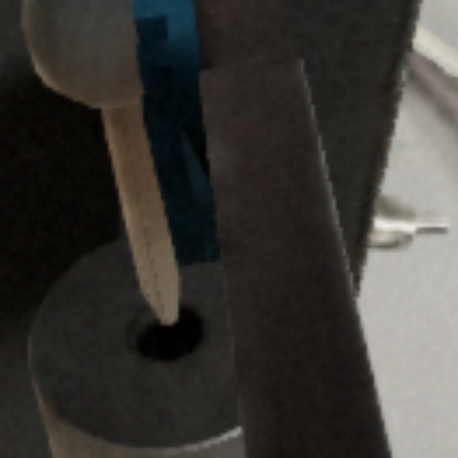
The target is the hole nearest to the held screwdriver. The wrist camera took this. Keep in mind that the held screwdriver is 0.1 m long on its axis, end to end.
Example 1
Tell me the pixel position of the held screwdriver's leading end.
(168, 319)
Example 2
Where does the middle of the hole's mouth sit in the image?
(167, 332)
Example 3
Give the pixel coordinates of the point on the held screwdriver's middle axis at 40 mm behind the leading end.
(107, 45)
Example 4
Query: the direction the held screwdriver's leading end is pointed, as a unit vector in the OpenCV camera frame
[0.13, 0.71, 0.69]
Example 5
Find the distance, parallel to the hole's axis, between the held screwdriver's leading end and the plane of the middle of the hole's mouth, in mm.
4.7 mm
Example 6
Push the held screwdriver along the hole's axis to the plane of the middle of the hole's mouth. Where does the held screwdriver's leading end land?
(173, 348)
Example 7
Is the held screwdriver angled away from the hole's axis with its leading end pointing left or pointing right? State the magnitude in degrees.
right, 1°
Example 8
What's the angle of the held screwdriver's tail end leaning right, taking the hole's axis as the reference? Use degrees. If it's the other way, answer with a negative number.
-1
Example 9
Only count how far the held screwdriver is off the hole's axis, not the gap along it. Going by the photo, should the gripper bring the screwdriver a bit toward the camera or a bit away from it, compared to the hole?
A bit away from the camera, 2.3 mm.
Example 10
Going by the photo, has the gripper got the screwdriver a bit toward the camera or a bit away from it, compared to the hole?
A bit toward the camera, 2.3 mm.
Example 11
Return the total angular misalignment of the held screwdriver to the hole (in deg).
2°
